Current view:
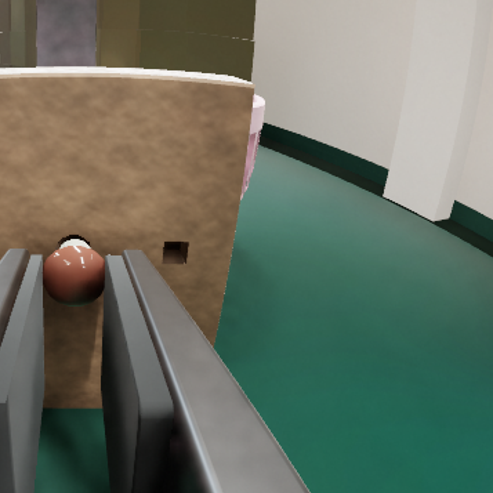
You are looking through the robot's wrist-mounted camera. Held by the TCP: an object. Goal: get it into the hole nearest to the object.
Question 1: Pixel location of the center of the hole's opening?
(73, 251)
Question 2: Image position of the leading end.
(75, 254)
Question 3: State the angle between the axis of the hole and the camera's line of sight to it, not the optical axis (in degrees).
26 degrees
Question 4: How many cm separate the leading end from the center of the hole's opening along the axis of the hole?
0.4 cm
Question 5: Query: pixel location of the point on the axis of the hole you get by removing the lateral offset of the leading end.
(73, 260)
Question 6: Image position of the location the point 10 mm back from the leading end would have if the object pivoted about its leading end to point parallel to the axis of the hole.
(74, 278)
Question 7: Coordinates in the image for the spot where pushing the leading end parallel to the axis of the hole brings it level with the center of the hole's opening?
(75, 245)
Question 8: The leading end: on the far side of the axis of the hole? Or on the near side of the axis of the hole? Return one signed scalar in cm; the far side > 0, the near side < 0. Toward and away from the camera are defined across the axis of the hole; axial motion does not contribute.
-0.2
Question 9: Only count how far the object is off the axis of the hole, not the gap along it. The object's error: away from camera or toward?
Toward the camera.
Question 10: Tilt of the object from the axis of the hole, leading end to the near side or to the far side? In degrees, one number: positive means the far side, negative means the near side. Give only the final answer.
0
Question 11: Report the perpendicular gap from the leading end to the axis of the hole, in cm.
0.2 cm
